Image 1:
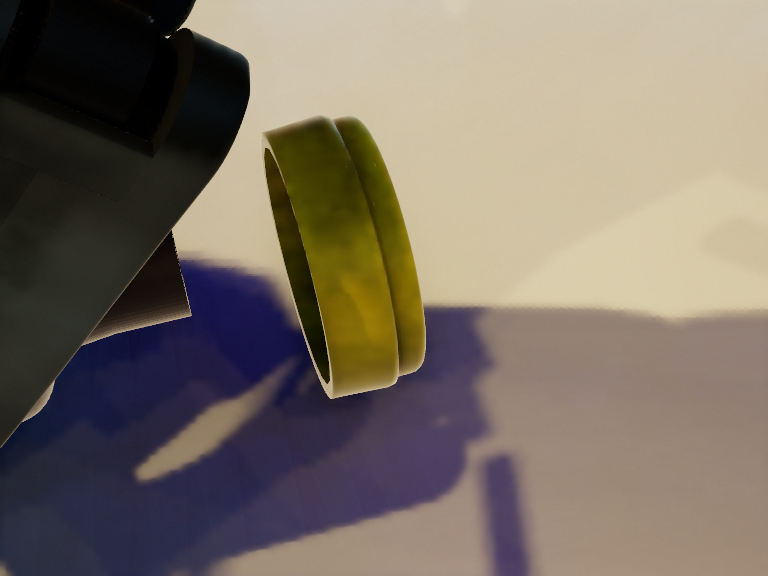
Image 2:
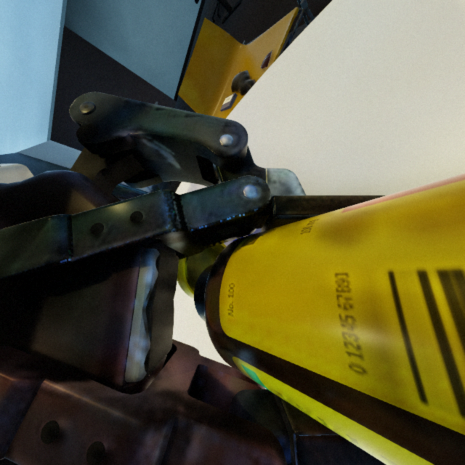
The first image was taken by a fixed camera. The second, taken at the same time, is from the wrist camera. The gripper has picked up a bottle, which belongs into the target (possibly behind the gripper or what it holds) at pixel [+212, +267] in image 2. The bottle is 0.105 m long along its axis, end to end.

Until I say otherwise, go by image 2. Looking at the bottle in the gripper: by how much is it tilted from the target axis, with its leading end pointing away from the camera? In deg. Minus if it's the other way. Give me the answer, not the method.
0.8
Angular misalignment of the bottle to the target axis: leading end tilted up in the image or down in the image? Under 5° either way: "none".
none
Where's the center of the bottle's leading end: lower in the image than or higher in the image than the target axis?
Lower
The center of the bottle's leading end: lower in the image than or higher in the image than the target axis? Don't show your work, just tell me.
Lower
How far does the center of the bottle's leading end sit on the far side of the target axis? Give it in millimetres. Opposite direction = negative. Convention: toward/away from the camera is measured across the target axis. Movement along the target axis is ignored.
-5.2
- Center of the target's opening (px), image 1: [296, 266]
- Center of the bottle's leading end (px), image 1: [167, 214]
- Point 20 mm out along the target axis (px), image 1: [158, 302]
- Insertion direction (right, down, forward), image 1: [0.96, -0.25, 0.15]
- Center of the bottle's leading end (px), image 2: [220, 292]
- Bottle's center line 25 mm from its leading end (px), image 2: [255, 295]
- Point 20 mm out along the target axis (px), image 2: [232, 264]
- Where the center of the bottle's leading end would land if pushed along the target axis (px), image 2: [205, 291]
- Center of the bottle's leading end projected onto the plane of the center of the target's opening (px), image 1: [270, 188]
